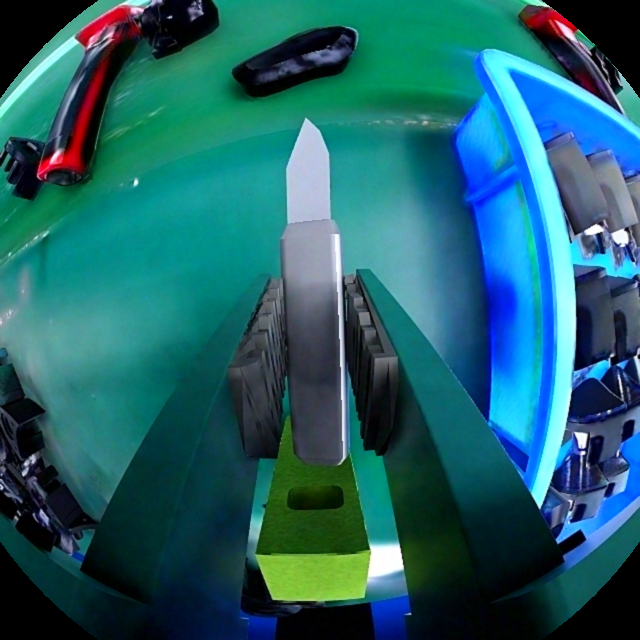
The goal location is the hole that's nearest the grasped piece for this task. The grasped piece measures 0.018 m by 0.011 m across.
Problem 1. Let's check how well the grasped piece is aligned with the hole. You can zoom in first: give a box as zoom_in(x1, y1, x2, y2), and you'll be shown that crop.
zoom_in(180, 250, 480, 550)
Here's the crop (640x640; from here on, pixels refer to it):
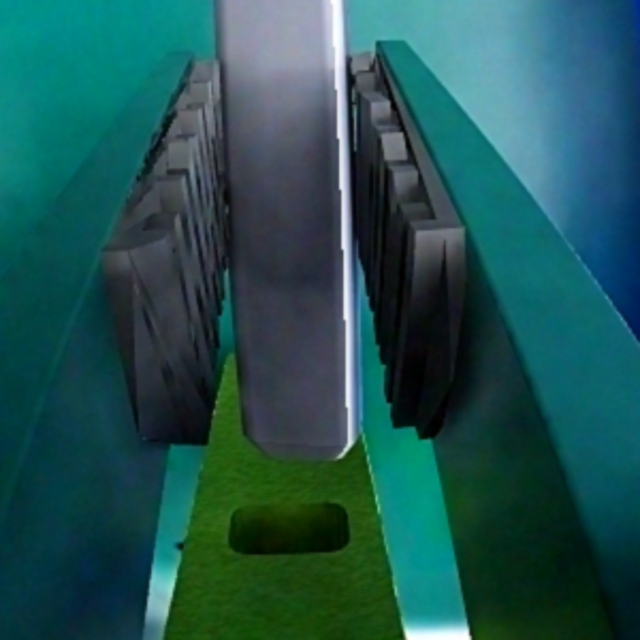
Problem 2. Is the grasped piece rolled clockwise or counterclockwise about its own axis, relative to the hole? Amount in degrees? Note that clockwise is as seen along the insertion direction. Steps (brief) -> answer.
Across its leading end, its midline runs from (256, 442) to (352, 447)
Matched to the hole, that would run from (255, 447) to (352, 442)
So it's rolled about 11° clockwise
So: 11° clockwise
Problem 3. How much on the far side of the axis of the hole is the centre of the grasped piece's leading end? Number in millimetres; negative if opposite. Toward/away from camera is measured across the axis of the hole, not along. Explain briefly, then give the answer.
Leading end at (304, 445), hole at (288, 527)
Gap along the axis ≈ 16.5 mm
Pushed straight in, it lands at (307, 518)
Its miss has a component of 7.9 px farther from the camera
Scale that way ≈ 3.74 px/mm
Offset = 7.9 / 3.74 = 2.1 mm
So: 2.1
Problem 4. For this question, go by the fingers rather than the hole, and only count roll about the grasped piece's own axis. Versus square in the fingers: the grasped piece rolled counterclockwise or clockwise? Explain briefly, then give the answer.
Across its leading end, its midline runs from (256, 442) to (352, 447)
Square in the fingers, that would run from (255, 446) to (352, 442)
So it's rolled about 10° clockwise
So: Clockwise
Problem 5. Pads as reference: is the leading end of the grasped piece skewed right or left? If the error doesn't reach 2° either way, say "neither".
neither
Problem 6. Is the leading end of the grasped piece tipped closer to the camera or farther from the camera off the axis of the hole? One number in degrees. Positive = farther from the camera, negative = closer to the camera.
-1
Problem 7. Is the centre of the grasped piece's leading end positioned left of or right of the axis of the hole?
Right
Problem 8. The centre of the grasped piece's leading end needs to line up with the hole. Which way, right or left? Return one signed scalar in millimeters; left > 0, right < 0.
3.3
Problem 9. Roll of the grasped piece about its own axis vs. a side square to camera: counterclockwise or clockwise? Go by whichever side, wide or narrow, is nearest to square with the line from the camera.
Clockwise
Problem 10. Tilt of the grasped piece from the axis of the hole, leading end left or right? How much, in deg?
0°
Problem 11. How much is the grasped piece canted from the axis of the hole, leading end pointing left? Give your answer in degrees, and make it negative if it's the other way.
0
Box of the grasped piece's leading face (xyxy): [254, 429, 353, 463]
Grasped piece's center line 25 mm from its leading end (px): (296, 302)
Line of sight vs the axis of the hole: 47°
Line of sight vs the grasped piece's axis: 56°
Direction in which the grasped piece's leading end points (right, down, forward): [0.05, 1.00, 0.08]
